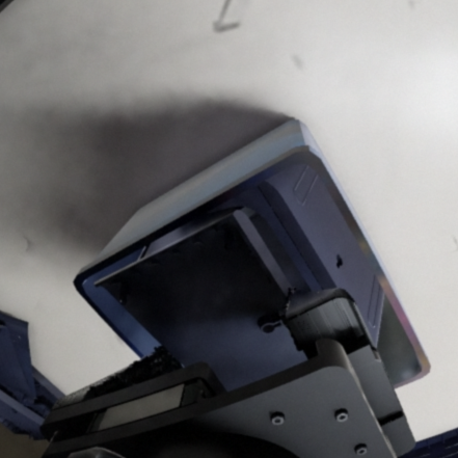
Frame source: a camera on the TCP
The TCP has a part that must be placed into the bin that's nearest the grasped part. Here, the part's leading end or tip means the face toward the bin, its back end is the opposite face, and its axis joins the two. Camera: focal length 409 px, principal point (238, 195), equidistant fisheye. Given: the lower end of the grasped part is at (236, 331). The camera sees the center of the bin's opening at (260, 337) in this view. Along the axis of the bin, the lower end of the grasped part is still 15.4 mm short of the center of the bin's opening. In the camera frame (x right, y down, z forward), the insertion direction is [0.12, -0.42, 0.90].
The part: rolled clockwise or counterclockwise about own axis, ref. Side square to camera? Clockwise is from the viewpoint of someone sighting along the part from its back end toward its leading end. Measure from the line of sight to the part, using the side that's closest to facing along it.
counterclockwise

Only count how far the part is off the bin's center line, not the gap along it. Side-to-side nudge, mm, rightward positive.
13.3 mm

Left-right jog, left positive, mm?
-13.3 mm

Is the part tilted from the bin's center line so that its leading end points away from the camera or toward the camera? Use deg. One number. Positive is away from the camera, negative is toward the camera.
-2.3

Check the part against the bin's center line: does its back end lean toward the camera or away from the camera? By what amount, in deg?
away, 2.3°

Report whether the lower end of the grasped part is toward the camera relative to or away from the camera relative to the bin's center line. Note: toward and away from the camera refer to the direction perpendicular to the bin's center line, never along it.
toward

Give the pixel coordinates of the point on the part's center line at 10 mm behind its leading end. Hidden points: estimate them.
(238, 346)

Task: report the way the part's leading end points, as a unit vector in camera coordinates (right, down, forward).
[-0.11, -0.47, 0.87]

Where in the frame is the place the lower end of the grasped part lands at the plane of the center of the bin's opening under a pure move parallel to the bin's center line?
(239, 312)

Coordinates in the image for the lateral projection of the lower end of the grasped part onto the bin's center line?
(258, 357)
